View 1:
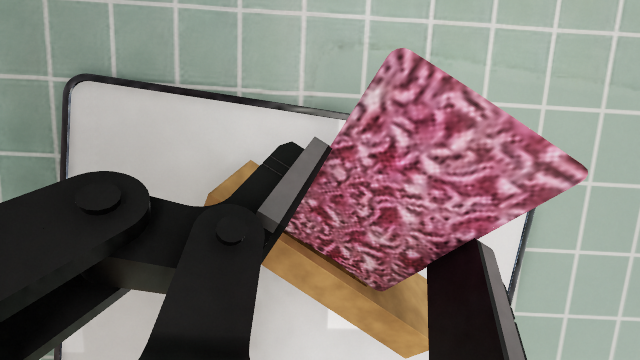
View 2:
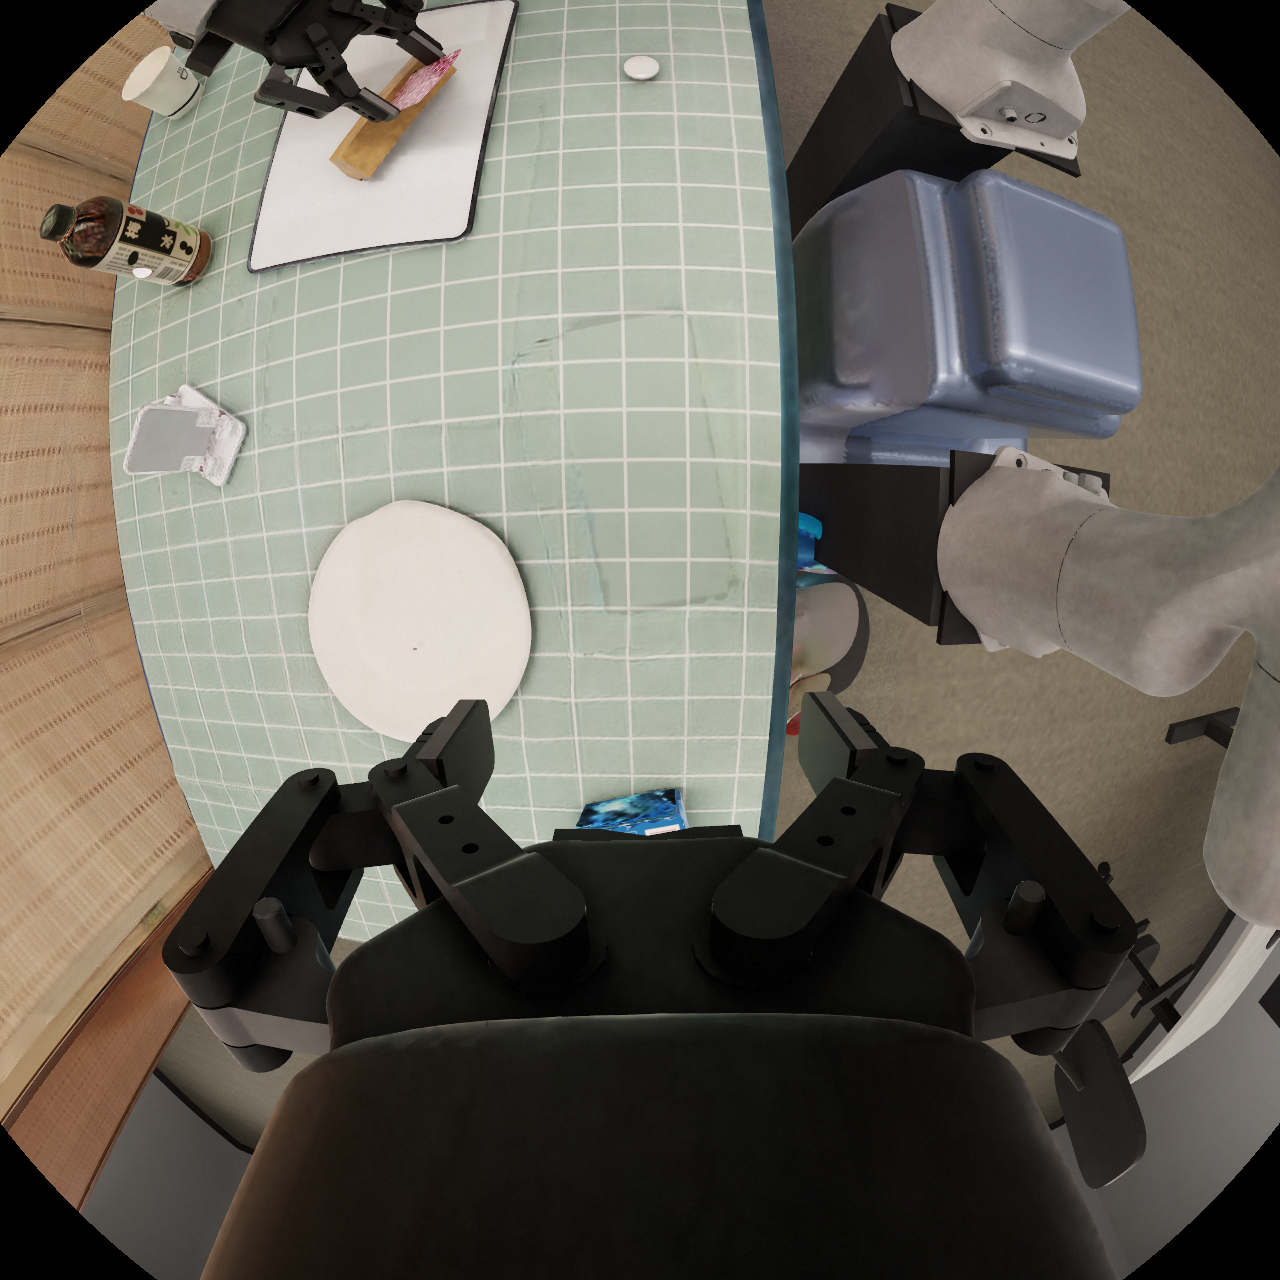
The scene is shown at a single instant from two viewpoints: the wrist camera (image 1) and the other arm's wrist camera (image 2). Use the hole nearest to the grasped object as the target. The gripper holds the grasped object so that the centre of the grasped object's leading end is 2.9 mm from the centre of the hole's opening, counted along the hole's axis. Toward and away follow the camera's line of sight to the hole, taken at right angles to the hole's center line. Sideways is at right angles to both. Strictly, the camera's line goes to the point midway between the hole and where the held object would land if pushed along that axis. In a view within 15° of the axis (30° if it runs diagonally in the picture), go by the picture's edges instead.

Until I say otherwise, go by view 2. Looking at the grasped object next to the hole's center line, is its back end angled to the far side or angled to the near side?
near side
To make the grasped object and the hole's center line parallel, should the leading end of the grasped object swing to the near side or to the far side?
near side
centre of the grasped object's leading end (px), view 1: [330, 259]
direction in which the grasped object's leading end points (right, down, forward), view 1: [-0.42, 0.62, 0.66]
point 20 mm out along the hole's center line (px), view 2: [408, 92]
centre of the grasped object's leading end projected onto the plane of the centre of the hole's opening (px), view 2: [390, 99]
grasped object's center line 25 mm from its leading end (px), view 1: [358, 233]
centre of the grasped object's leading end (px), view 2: [392, 98]
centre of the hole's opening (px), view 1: [317, 250]
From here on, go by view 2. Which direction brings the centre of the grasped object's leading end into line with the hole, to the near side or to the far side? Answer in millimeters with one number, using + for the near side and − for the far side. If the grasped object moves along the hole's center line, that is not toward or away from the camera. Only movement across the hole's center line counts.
-6.5
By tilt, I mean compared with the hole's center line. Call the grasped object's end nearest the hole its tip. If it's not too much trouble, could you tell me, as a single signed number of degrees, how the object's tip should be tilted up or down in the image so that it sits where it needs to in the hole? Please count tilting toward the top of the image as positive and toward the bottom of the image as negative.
+7°
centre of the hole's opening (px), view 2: [397, 95]
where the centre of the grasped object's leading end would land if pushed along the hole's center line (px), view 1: [326, 262]
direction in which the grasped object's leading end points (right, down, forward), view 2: [-0.72, -0.53, 0.45]
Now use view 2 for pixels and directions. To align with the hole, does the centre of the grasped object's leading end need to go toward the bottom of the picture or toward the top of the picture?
up
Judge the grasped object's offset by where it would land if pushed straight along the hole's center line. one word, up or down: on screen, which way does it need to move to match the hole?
up
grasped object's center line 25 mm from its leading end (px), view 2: [405, 92]
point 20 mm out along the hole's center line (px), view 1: [340, 227]
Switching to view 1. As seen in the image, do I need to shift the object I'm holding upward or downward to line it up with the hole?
upward
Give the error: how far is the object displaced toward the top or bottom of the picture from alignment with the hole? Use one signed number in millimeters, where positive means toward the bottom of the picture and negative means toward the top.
+6.8 mm
